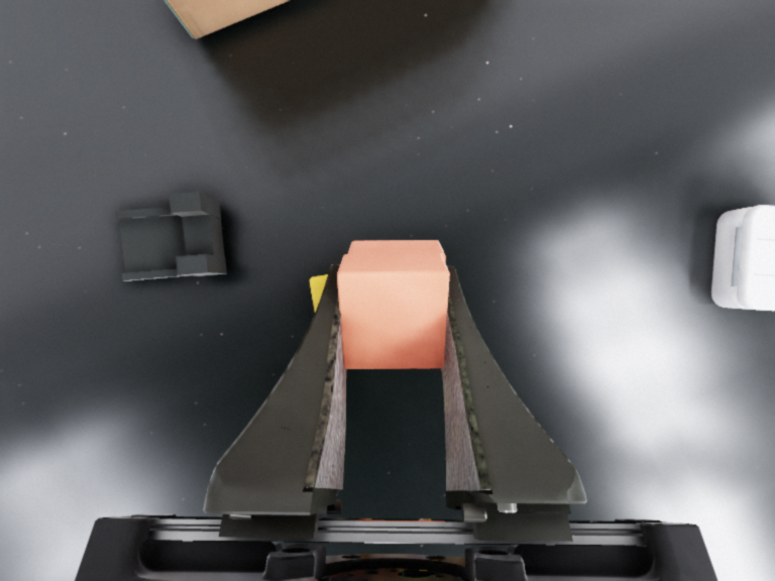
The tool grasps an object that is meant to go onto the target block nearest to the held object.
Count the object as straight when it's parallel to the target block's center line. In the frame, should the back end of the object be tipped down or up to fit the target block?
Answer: up
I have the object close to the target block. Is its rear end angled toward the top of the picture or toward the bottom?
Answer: Bottom
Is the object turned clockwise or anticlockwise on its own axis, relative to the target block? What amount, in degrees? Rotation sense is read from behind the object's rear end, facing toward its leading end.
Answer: clockwise, 8°
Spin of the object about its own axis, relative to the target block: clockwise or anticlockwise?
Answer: clockwise
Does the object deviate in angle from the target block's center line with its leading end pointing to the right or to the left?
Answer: right
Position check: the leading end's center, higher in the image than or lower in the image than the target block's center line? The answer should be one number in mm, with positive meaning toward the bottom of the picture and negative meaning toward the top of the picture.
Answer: -11.9
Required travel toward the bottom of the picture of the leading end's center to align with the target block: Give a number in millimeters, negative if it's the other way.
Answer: 11.9
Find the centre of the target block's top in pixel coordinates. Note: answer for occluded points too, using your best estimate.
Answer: (357, 311)
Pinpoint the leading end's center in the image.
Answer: (395, 282)
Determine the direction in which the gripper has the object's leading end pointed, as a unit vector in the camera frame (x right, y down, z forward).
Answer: [0.00, -0.41, 0.91]
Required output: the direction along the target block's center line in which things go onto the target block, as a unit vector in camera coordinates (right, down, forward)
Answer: [-0.07, -0.03, 1.00]
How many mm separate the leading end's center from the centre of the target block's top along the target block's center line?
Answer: Can't tell exactly from nearly end-on: about 0 to 13 mm. A side view would help.
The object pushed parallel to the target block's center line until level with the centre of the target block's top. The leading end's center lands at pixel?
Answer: (393, 282)
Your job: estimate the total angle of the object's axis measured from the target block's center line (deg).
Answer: 23°
